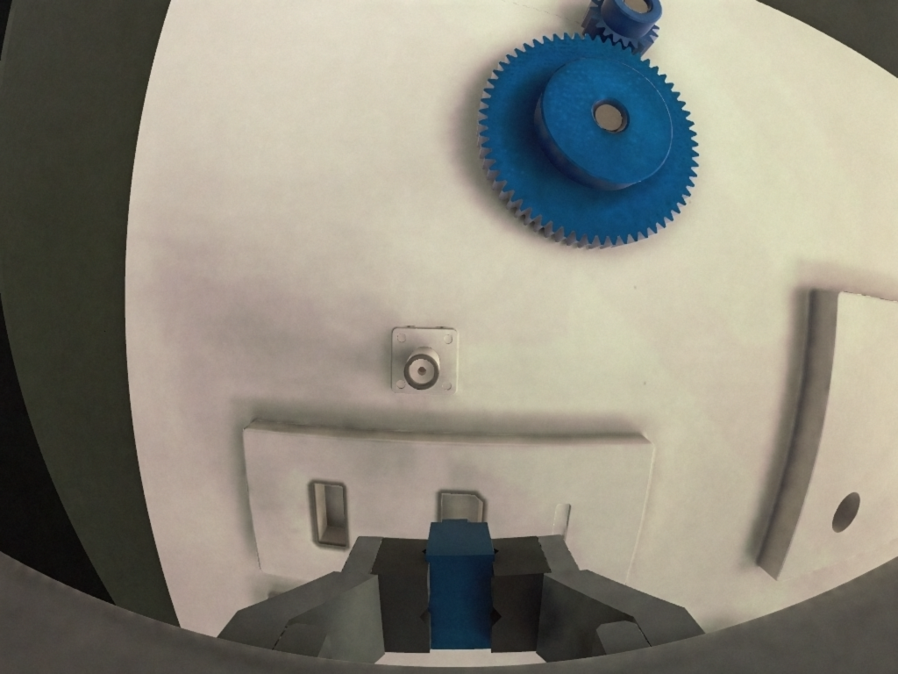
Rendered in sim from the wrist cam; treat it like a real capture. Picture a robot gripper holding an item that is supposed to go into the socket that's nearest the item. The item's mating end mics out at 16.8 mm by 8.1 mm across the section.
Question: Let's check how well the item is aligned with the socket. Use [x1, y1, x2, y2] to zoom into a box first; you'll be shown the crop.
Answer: [310, 350, 600, 640]
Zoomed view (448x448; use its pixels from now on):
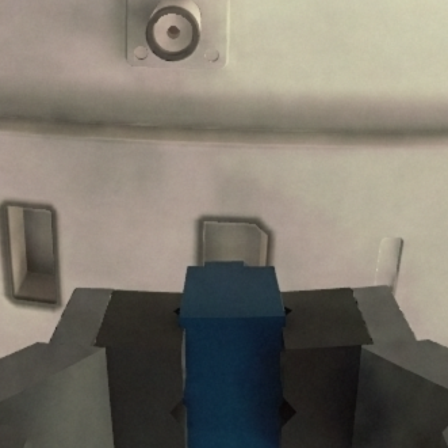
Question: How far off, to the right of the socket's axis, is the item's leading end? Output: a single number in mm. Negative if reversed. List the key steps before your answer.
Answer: Leading end at (231, 310), socket at (234, 271)
Gap along the axis ≈ 19.4 mm
Pushed straight in, it lands at (230, 250)
Its miss has a component of 3.5 px left
Scale that way ≈ 5.62 px/mm
Offset = 3.5 / 5.62 = 0.6 mm
Answer: -0.6
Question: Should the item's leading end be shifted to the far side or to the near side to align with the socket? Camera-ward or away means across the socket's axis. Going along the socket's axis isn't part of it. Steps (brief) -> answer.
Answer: Leading end at (231, 310), socket at (234, 271)
Gap along the axis ≈ 19.4 mm
Pushed straight in, it lands at (230, 250)
Its miss has a component of 21.0 px to the near side
Scale that way ≈ 4.75 px/mm
Offset = 21.0 / 4.75 = 4.4 mm
Answer: Far side
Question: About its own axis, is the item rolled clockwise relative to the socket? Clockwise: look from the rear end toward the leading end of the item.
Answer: No
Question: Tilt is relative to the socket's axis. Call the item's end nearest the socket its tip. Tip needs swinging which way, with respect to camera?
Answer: Toward the camera.
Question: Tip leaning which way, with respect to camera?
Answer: Away from the camera.
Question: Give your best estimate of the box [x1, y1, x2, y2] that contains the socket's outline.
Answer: [201, 222, 267, 316]
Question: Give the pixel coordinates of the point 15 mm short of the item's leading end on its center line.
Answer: (233, 355)
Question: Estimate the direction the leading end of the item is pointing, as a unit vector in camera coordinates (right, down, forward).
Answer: [0.01, 0.07, 1.00]
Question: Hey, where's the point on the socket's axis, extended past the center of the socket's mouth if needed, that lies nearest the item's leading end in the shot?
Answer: (236, 333)
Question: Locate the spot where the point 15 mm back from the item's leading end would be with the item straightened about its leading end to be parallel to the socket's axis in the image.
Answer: (233, 371)
